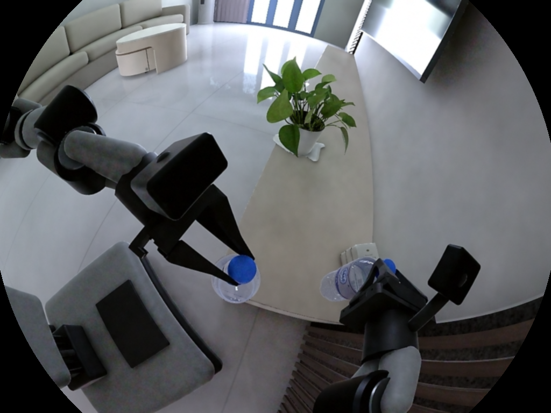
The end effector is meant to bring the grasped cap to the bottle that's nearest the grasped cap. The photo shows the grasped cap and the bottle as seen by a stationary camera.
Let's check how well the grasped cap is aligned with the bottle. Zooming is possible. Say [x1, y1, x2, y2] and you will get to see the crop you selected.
[180, 230, 280, 330]
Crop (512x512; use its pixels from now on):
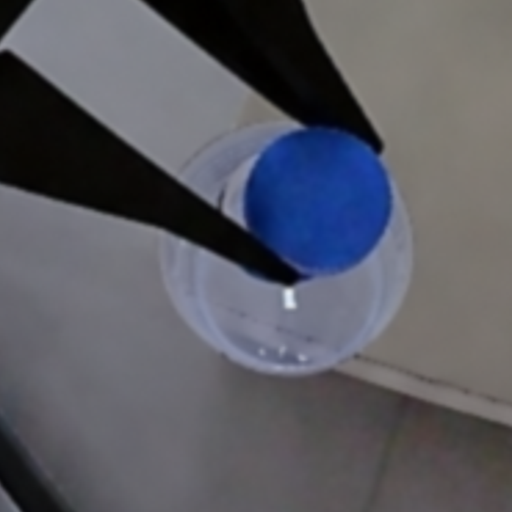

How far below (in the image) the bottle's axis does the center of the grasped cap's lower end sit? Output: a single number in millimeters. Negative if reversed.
0.1

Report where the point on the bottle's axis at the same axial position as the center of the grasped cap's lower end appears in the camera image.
(282, 202)

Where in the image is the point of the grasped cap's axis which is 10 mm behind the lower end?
(319, 198)

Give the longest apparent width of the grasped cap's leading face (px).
145

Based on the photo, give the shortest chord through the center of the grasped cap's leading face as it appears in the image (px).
139

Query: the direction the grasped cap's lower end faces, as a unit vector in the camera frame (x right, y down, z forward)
[-0.24, 0.46, 0.86]

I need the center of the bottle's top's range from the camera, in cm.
21.4 cm

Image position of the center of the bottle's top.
(282, 208)

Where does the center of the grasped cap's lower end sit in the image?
(315, 205)

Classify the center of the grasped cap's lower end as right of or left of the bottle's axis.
Right
